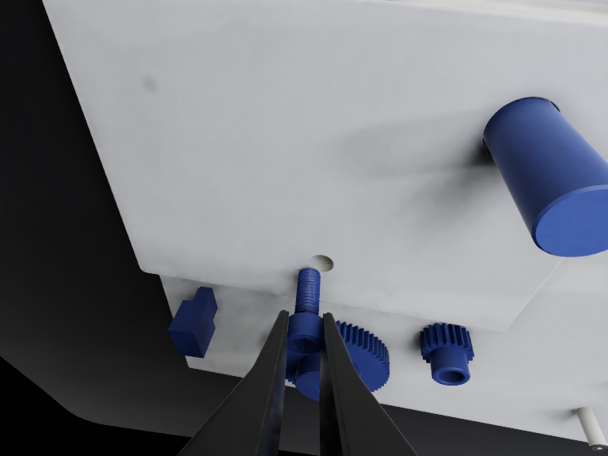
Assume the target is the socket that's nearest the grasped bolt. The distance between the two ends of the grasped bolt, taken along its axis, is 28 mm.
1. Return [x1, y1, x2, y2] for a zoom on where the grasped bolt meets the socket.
[260, 220, 390, 350]
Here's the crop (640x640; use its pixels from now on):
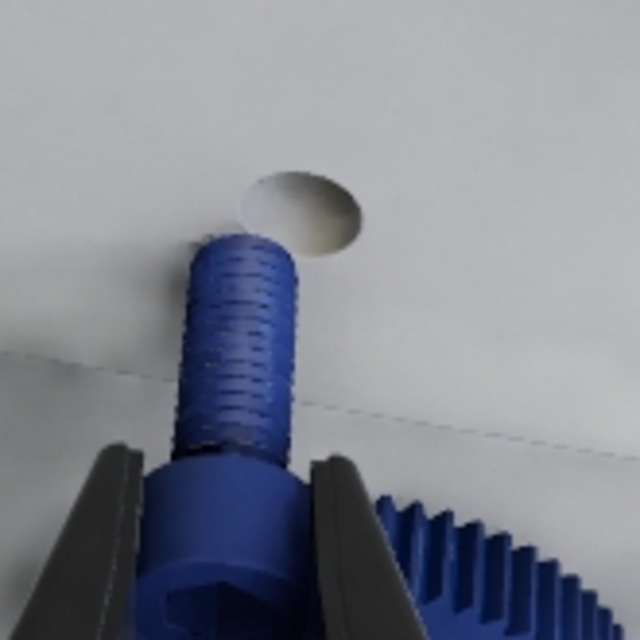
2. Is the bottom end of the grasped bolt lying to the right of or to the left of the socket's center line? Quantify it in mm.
Left, 3.5 mm
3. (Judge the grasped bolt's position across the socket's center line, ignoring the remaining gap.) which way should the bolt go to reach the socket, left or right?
right
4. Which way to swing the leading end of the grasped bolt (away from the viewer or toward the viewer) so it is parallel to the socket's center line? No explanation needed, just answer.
Away
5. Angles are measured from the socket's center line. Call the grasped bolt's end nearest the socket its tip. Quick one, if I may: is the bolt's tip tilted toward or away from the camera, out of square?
Toward
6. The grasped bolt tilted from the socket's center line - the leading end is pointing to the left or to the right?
Left
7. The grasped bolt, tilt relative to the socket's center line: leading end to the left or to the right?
Left
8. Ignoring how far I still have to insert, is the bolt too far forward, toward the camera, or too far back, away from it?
It's too far back.
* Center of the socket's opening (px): (300, 217)
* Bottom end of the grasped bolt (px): (244, 269)
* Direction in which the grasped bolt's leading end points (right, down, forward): [0.07, -0.69, 0.72]
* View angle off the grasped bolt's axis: 51.6°
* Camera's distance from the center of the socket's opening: 12.9 cm
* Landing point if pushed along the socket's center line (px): (246, 258)
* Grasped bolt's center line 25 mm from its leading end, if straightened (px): (190, 556)
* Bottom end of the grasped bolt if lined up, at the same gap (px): (298, 227)
